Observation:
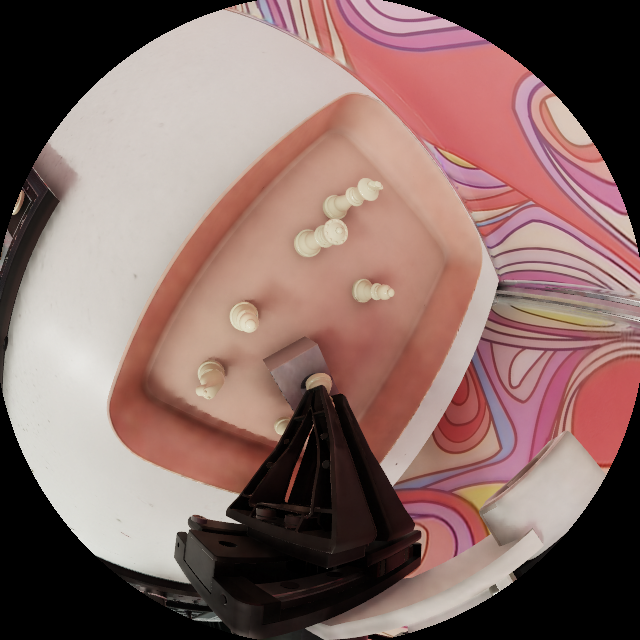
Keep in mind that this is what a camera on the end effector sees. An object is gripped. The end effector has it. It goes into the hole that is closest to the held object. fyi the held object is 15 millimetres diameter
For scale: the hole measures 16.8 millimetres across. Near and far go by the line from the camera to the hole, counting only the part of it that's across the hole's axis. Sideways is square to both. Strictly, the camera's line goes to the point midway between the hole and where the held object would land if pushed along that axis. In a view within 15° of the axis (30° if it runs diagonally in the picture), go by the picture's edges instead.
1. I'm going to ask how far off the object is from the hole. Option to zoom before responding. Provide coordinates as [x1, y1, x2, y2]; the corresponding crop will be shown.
[250, 330, 350, 430]
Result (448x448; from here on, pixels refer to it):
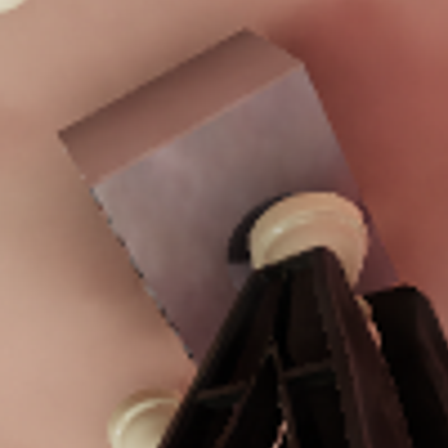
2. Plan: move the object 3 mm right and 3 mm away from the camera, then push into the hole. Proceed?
Not yet. That move goes the wrong way. Swing the object's rear end 20 degrees right and 9 degrees toward the camera, pivoting on its leading end. Move the object 3 mm left and 3 mm away from the camera. Then slide it straight in.
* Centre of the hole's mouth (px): [285, 250]
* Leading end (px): [305, 234]
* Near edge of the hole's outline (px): [247, 213]
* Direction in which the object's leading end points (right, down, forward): [-0.22, -0.48, 0.85]
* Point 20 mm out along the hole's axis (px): [351, 317]
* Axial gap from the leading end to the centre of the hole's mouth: 5 mm
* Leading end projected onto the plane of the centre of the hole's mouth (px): [289, 218]
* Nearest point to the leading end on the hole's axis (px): [301, 267]
